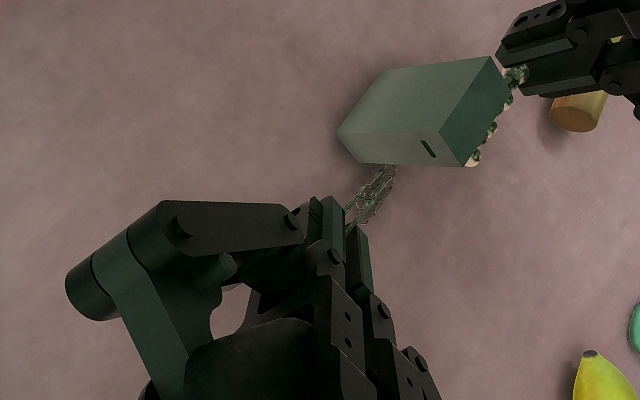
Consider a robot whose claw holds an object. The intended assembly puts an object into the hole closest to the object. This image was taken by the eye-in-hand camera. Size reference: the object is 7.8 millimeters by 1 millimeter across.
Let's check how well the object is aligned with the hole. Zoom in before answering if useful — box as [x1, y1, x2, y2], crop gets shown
[310, 80, 490, 260]
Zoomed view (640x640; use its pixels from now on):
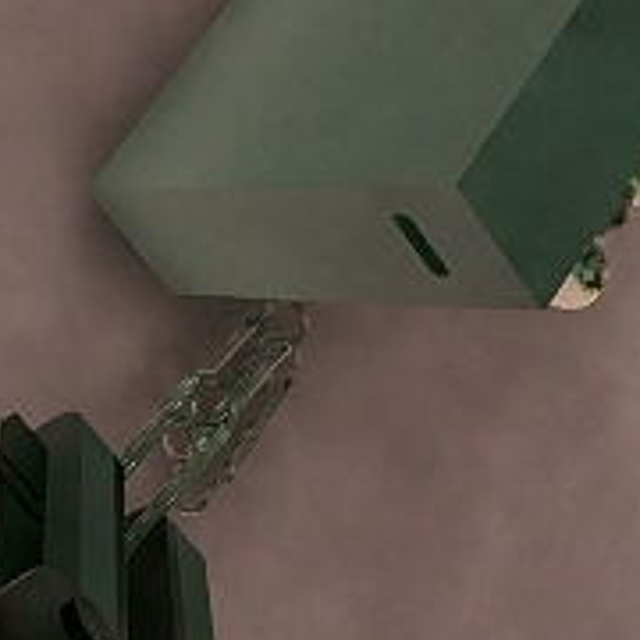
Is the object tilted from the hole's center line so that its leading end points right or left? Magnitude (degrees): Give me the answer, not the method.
right, 4°
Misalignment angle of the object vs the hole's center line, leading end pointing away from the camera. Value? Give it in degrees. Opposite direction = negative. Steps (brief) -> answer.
Leading end at (227, 382)
10 mm back along its center line: (169, 454)
If it were straight, that would be at (173, 459)
The difference has a component of 1.5 px towards the camera
At about 3.67 px/mm, that's 1.5 / 3.67 = 0.4 mm
Its tail end leans asin(0.4 / 10) = 2° that way, so its leading end points away from the camera
=> 2
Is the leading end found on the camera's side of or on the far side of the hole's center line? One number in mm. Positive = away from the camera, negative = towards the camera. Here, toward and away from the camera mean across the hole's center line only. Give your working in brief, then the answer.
Leading end at (227, 382), hole at (421, 245)
Gap along the axis ≈ 26.9 mm
Pushed straight in, it lands at (365, 186)
Its miss has a component of 18.1 px towards the camera
Scale that way ≈ 4.82 px/mm
Offset = 18.1 / 4.82 = 3.8 mm
=> -3.8
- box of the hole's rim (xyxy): [393, 214, 449, 276]
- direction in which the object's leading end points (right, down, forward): [0.60, -0.71, 0.37]
